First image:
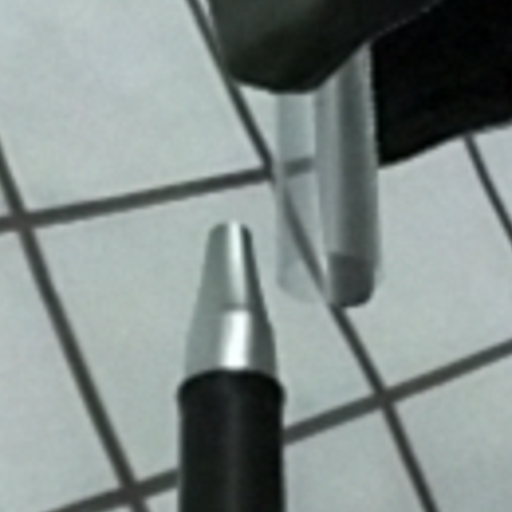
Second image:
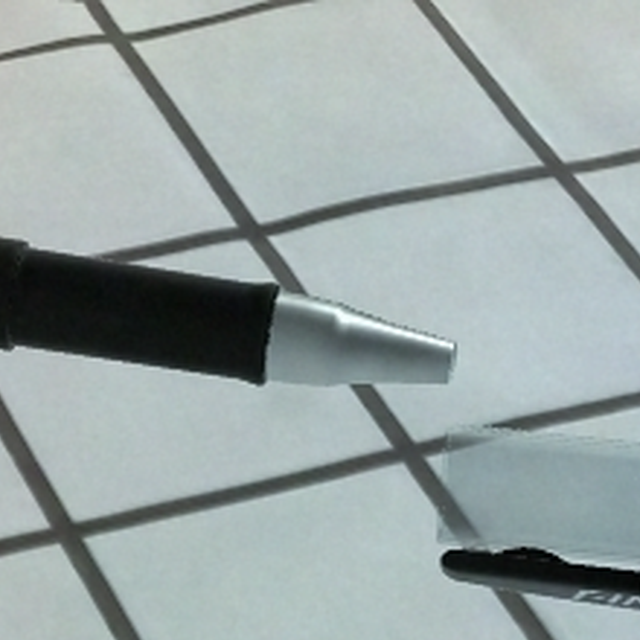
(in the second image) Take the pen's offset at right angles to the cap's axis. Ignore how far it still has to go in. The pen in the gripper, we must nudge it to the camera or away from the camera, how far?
To the camera, 8.6 mm.

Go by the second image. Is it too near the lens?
No

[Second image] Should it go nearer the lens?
Yes

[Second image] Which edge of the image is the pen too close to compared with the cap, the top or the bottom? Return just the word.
top

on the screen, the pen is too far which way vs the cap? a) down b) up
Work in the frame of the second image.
b

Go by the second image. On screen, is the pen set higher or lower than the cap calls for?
higher

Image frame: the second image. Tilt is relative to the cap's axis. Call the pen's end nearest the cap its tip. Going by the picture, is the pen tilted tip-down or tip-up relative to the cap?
tip-down

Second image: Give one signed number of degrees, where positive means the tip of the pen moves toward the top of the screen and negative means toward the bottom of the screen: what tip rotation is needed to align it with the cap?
3.4
